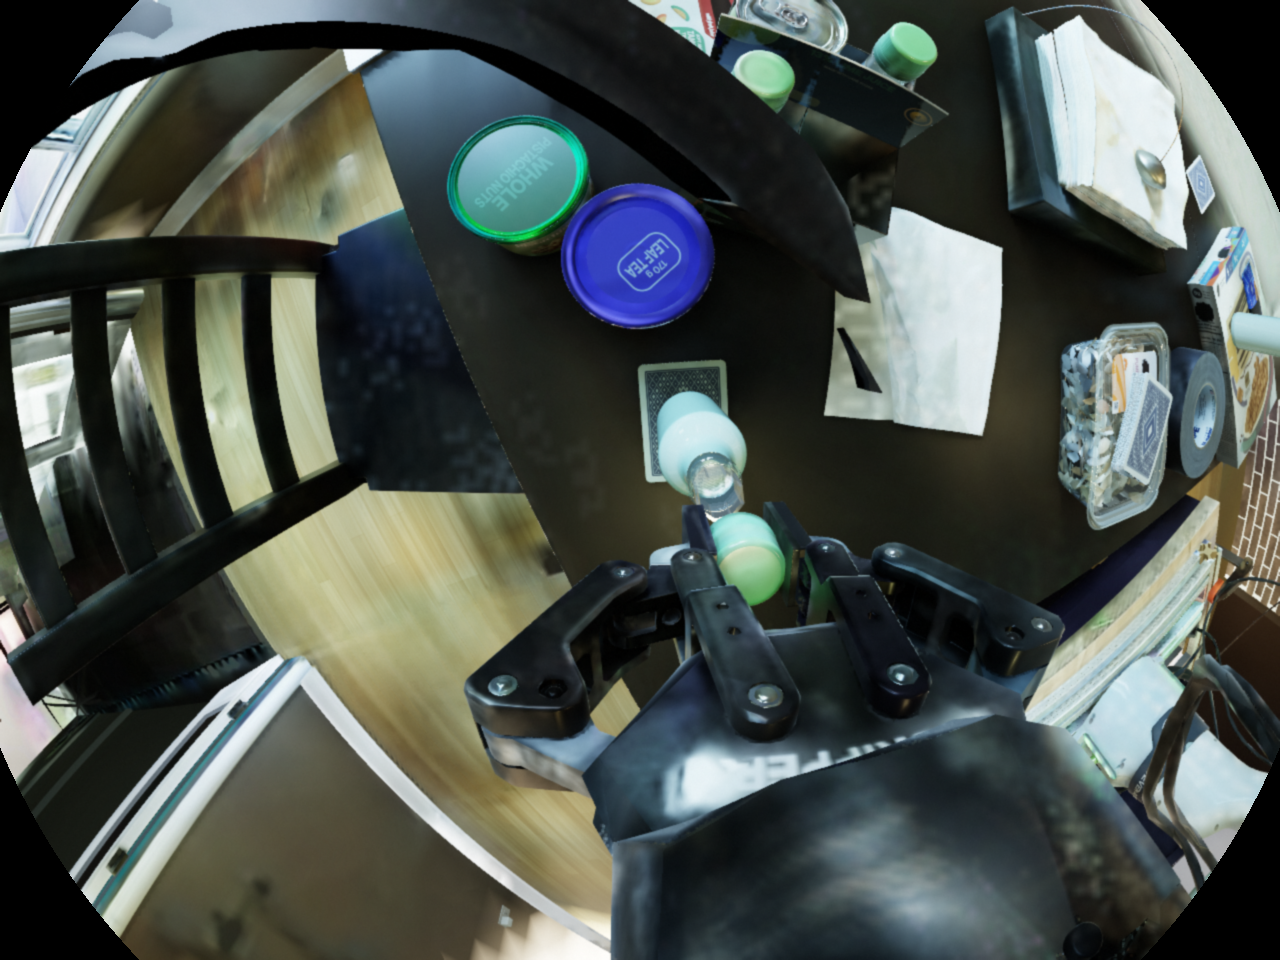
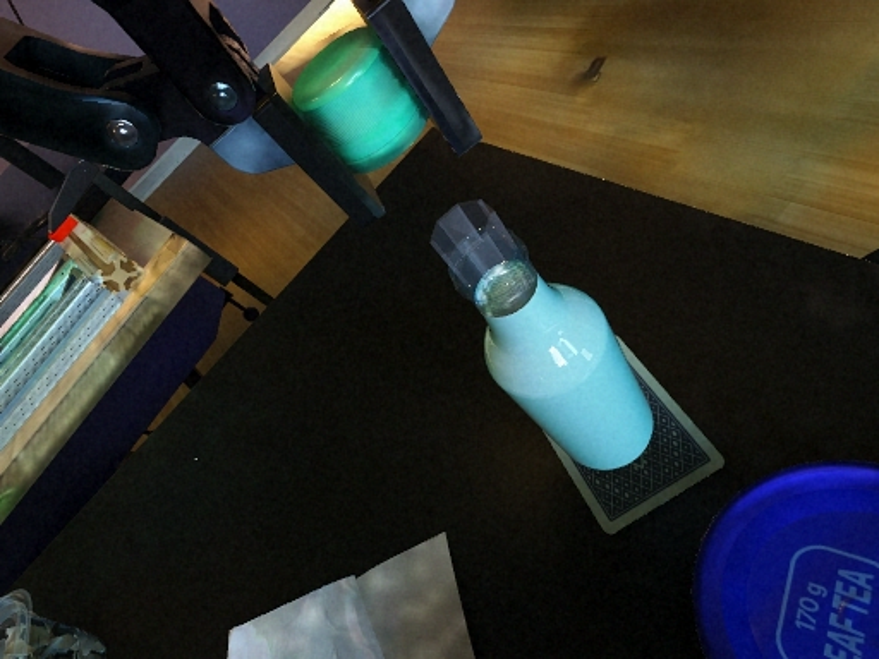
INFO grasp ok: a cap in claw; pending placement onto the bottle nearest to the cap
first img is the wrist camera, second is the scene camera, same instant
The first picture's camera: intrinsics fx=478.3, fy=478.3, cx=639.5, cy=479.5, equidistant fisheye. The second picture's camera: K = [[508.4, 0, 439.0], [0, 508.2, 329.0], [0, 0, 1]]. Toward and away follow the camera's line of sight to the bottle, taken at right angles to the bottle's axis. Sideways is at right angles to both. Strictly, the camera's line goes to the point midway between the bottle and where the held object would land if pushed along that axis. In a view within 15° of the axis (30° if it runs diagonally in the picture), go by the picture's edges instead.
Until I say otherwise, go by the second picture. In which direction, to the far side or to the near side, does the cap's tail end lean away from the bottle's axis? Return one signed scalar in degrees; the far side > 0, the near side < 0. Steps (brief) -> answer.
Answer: Leading end at (385, 135)
20 mm back along its center line: (333, 64)
If it were straight, that would be at (333, 64)
The difference has a component of 0.7 px to the far side
At about 1.66 px/mm, that's 0.7 / 1.66 = 0.4 mm
Its tail end leans asin(0.4 / 20) = 1° that way, so its leading end points to the near side
=> 1
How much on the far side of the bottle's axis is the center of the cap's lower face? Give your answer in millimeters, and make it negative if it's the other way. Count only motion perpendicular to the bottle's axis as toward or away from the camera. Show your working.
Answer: The second picture: leading end at (385, 135), bottle at (461, 227)
The first picture: leading end at (738, 546), bottle at (720, 498)
Let g be the gap along the axis, d the offset away from the second picture's camera, and s the offset to the right in the second picture
s ≈ -1.7 mm
In the second picture it looks 29.0 mm out along the axis: 0.78 g + 0.63 d = 29.0
In the first picture it looks 17.6 mm out along the axis: 0.36 g + 0.88 d - 0.3 s = 17.6
Solving: g = 32.1 mm, d = 6.3 mm
=> 6.3
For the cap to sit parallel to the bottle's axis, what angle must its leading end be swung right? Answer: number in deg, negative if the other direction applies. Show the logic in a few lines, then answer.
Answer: Leading end at (385, 135)
20 mm back along its center line: (333, 64)
If it were straight, that would be at (333, 64)
The difference has a component of 0.3 px left
At about 4.65 px/mm, that's 0.3 / 4.65 = 0.1 mm
Its tail end leans asin(0.1 / 20) = 0° that way
=> 0
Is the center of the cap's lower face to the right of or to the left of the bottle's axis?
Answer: Left
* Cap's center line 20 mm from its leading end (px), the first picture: (748, 575)
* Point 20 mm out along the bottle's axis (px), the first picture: (727, 516)
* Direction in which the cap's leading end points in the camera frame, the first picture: [0.02, -0.32, 0.95]
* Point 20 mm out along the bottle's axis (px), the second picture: (425, 177)
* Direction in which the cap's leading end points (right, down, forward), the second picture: [0.50, 0.50, 0.71]
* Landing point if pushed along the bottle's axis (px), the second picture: (448, 220)
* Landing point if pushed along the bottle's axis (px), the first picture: (724, 511)
